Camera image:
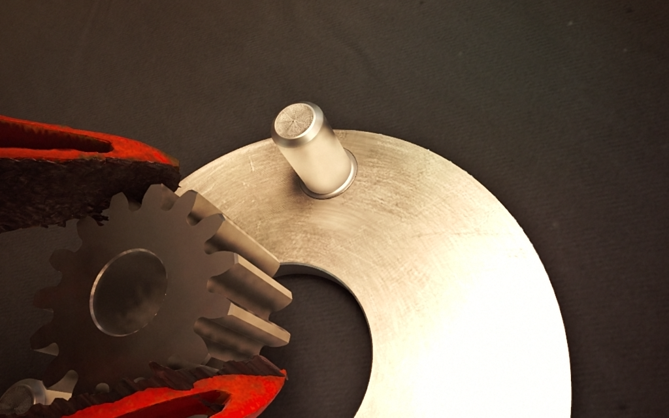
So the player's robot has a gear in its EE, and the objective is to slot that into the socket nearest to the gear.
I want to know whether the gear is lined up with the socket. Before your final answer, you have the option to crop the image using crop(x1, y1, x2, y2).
crop(130, 38, 510, 418)
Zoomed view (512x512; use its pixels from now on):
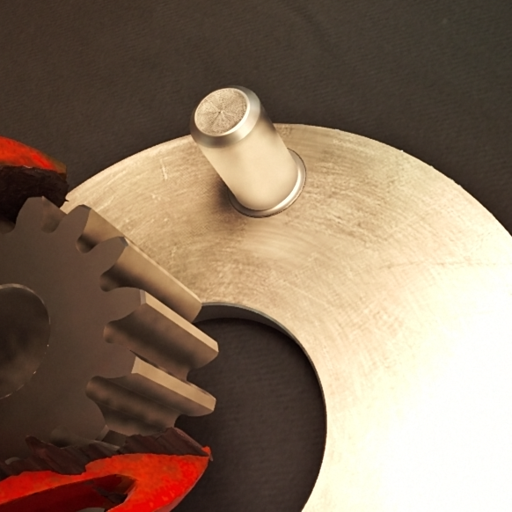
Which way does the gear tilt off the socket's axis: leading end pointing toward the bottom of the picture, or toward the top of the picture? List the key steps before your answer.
Leading end at (96, 383)
20 mm back along its center line: (21, 351)
If it were straight, that would be at (21, 342)
The difference has a component of 8.1 px toward the bottom of the picture
At about 7.61 px/mm, that's 8.1 / 7.61 = 1.1 mm
Its tail end leans asin(1.1 / 20) = 3° that way, so its leading end points toward the top of the picture
Answer: Up
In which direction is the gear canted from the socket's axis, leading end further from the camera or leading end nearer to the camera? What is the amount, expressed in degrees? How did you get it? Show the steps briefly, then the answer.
Leading end at (96, 383)
20 mm back along its center line: (21, 351)
If it were straight, that would be at (21, 342)
The difference has a component of 5.0 px nearer to the camera
At about 5.54 px/mm, that's 5.0 / 5.54 = 0.9 mm
Its tail end leans asin(0.9 / 20) = 3° that way, so its leading end points further from the camera
Answer: Further, 3°
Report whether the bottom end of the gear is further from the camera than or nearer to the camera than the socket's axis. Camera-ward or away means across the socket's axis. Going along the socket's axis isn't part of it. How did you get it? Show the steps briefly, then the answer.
Leading end at (96, 383), socket at (193, 430)
Gap along the axis ≈ 26.3 mm
Pushed straight in, it lands at (168, 423)
Its miss has a component of 25.6 px further from the camera
Scale that way ≈ 4.68 px/mm
Offset = 25.6 / 4.68 = 5.5 mm
Answer: Further
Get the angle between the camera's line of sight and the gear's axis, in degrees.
33°
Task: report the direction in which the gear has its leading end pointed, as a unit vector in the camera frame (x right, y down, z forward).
[0.31, 0.39, 0.87]
